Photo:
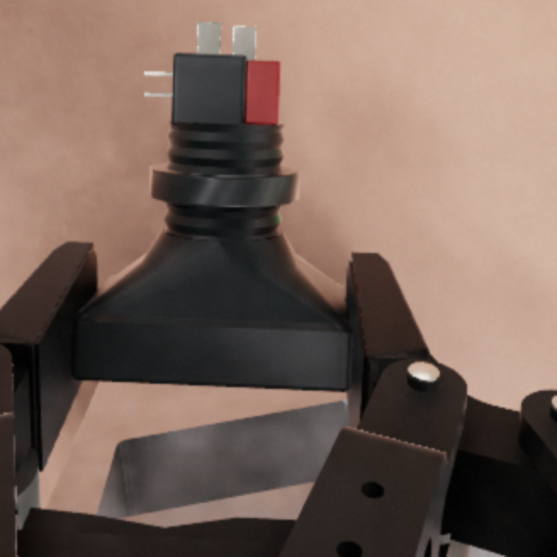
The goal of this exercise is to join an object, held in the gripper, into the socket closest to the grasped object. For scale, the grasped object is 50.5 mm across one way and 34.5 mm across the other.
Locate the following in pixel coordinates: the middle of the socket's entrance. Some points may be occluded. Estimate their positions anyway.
(240, 453)

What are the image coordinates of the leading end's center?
(218, 355)

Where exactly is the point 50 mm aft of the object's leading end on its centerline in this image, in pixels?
(227, 98)

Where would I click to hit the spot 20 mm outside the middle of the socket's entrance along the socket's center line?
(225, 349)

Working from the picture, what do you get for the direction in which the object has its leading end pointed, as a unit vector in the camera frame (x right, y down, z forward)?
[-0.03, 1.00, -0.01]

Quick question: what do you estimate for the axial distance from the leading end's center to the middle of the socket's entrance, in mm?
19.0 mm

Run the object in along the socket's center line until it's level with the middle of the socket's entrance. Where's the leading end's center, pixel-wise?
(232, 453)

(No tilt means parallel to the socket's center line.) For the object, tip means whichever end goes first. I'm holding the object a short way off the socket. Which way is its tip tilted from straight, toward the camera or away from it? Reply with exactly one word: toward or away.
away

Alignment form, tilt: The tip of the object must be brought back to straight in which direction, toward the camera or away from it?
The tip must be brought back 3° toward the camera.

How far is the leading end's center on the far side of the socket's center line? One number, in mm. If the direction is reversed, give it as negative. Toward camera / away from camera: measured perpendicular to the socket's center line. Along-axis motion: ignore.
+0.5

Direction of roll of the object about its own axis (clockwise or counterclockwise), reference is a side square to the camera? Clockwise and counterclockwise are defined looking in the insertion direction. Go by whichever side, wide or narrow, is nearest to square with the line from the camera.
clockwise

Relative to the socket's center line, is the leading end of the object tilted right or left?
left

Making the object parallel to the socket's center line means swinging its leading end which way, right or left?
right

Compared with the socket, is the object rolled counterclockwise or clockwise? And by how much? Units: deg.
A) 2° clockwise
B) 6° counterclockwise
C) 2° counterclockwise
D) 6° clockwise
D

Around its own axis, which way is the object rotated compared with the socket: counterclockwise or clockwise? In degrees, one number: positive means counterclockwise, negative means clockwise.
-6

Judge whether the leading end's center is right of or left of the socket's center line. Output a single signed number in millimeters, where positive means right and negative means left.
-1.5

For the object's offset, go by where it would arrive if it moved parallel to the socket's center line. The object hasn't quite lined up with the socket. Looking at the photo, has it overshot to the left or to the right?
It has overshot to the left.
